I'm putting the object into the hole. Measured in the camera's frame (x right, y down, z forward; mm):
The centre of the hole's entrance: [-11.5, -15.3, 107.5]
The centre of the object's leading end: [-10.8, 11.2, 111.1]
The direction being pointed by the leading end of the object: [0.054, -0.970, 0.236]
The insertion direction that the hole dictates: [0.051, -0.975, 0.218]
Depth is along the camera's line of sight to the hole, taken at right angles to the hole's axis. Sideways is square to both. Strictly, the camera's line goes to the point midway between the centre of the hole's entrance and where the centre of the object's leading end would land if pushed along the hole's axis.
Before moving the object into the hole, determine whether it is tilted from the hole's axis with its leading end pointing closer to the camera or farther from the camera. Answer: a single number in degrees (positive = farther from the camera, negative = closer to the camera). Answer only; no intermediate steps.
1.0

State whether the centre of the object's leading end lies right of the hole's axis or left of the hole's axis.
right

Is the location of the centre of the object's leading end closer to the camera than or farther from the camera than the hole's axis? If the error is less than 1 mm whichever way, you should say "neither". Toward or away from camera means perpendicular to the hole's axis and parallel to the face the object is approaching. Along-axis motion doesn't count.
farther

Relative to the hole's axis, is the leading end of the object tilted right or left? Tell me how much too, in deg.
0.3° right
